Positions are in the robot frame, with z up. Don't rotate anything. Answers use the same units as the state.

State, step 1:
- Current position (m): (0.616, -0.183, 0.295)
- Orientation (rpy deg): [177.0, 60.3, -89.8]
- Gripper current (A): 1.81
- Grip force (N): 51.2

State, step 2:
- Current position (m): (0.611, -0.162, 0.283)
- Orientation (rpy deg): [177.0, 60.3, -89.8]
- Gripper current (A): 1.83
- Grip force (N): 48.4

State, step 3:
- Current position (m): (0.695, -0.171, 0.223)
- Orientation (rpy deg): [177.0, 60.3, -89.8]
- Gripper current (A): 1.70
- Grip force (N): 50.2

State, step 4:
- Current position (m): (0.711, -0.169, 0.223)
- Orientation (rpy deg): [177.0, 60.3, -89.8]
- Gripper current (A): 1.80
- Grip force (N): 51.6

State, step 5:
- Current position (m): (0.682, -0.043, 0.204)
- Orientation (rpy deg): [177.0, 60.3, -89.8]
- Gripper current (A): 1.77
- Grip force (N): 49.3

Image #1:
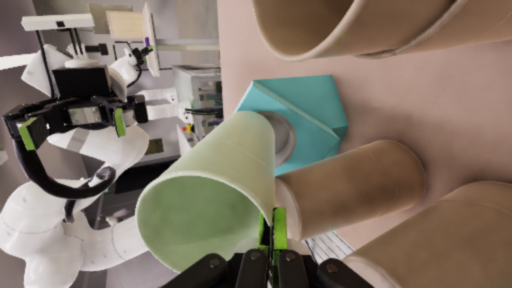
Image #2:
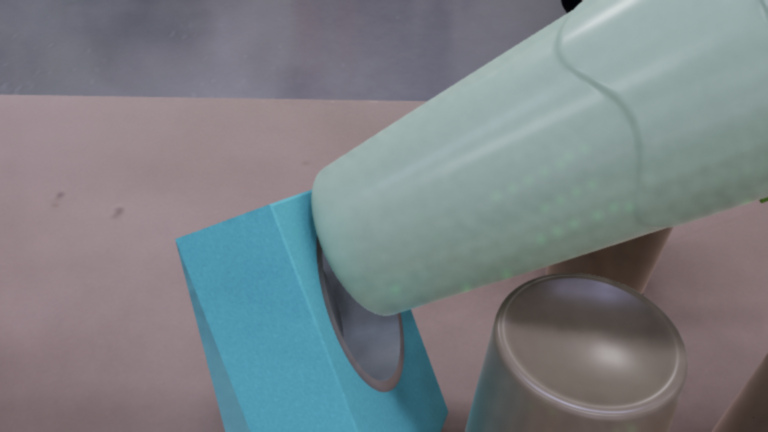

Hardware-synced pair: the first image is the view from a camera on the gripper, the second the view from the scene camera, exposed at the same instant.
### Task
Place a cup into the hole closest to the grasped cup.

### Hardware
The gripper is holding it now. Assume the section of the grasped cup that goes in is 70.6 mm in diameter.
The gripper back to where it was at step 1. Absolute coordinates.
(0.616, -0.183, 0.295)
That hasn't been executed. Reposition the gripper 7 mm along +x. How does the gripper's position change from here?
(0.007, 0.000, 0.000)
